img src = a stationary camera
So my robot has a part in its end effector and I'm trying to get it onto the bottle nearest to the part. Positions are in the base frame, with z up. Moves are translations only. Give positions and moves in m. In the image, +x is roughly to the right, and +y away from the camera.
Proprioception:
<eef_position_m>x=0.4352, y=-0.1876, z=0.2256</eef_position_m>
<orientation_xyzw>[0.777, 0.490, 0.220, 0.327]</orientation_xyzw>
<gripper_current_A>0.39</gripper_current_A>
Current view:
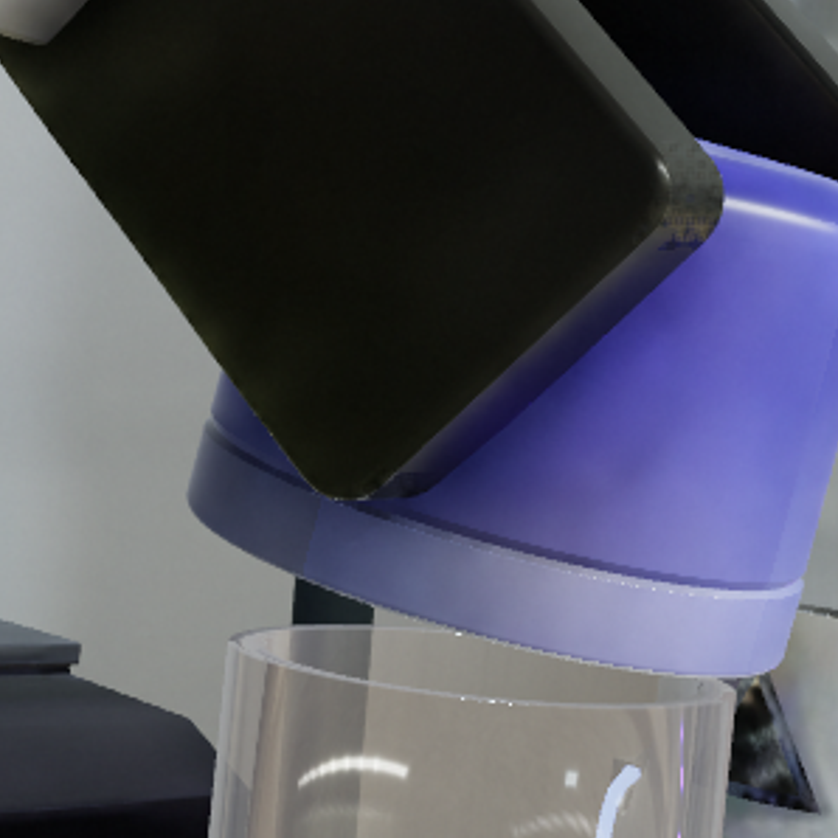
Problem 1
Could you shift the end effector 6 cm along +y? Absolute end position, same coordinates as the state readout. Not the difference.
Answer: x=0.4352, y=-0.1276, z=0.2256
